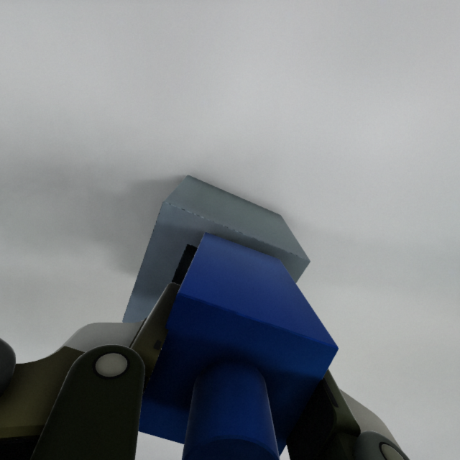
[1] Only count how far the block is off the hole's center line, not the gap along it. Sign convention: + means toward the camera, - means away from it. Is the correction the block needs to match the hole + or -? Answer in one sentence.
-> The correction is -.

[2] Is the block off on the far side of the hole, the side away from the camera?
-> No

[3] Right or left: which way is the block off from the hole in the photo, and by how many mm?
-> Right, 9.4 mm

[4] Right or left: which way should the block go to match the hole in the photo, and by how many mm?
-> Left, 9.4 mm

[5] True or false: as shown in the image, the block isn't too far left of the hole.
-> True

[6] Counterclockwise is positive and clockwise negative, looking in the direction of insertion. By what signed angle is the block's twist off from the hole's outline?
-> +2.8°

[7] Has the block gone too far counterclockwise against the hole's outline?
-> Yes

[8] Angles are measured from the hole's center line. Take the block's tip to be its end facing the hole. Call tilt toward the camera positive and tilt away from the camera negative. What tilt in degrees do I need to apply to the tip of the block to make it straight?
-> +11.2°

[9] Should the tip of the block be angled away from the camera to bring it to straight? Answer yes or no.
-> no

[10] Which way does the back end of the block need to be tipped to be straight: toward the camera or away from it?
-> The back end needs to be tipped away from the camera.
